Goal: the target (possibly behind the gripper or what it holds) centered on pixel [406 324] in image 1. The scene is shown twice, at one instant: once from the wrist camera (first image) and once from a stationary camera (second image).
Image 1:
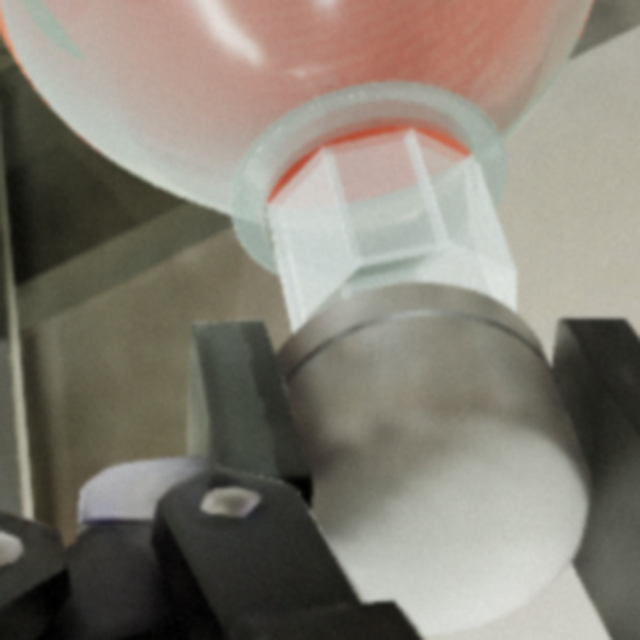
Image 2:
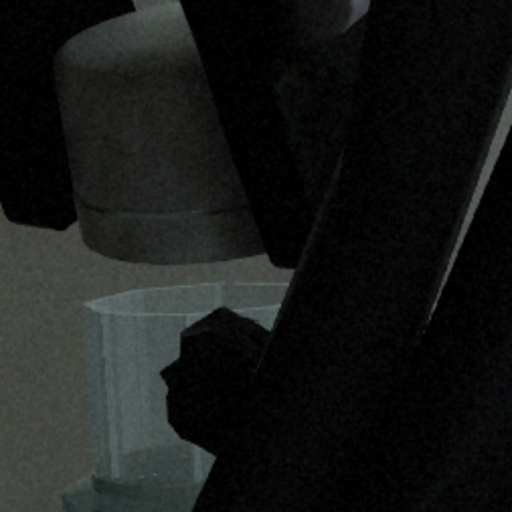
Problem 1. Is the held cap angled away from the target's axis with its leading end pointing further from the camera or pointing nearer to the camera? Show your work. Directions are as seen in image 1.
If it were straight, the held cap would be seen about 53° from end-on
It's seen about 40° from end-on
Its back end leans 53 - 40 = 13° nearer to the camera, so its leading end points further from the camera
=> further
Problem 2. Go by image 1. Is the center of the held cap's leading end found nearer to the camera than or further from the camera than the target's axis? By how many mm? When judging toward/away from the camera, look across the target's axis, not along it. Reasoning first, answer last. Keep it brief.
Image 1: leading end at [403, 402], target at [406, 324]
Image 2: leading end at [228, 213], target at [204, 298]
Let g be the gap along the axis, d the offset away from image 1's camera, and s the offset to the right in image 1
s ≈ -2.5 mm
In image 1 it looks 7.8 mm out along the axis: 0.78 g + 0.63 d + 0.01 s = 7.8
In image 2 it looks 8.6 mm out along the axis: 0.99 g + 0.12 d + 0.05 s = 8.6
Solving: g = 8.6 mm, d = 1.8 mm
=> 1.8 mm further
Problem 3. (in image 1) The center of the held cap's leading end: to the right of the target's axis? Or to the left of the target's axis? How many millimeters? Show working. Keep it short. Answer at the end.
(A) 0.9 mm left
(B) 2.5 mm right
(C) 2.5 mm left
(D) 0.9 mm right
Leading end at [403, 402], target at [406, 324]
Gap along the axis ≈ 8.6 mm
Pushed straight on, it lands at [386, 340]
Its miss has a component of 22.9 px to the left
Scale that way ≈ 9.29 px/mm
Offset = 22.9 / 9.29 = 2.5 mm
=> C
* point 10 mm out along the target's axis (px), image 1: [426, 396]
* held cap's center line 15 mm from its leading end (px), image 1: [429, 497]
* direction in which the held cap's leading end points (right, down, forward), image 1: [-0.07, -0.58, 0.81]
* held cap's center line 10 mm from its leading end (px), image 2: [213, 122]
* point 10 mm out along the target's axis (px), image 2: [199, 202]
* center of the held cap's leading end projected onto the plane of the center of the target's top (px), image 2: [232, 295]
